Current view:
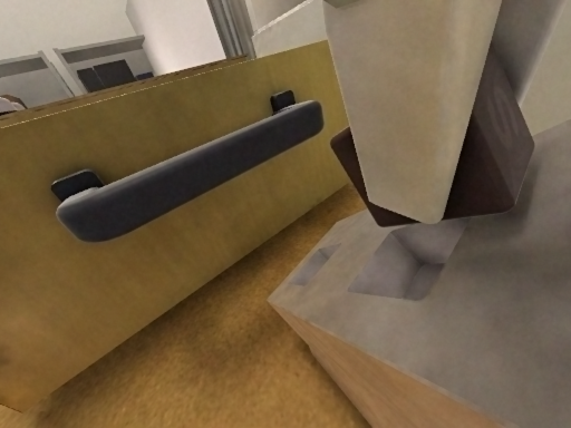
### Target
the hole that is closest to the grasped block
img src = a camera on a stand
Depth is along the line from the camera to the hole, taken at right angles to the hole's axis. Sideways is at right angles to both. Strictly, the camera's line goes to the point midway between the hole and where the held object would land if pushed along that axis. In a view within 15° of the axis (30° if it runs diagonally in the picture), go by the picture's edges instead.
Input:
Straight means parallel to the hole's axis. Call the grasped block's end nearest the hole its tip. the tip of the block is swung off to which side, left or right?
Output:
left

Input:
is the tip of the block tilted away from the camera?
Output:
yes

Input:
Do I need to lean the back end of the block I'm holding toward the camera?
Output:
No.

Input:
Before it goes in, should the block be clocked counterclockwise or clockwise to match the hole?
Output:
clockwise

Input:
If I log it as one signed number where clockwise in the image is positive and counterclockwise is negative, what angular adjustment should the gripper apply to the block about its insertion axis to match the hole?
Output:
7°

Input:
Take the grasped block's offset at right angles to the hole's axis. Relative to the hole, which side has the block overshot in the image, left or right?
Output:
Right

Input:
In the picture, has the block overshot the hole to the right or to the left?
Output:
It has overshot to the right.

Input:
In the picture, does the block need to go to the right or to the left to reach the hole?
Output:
It needs to go to the left.
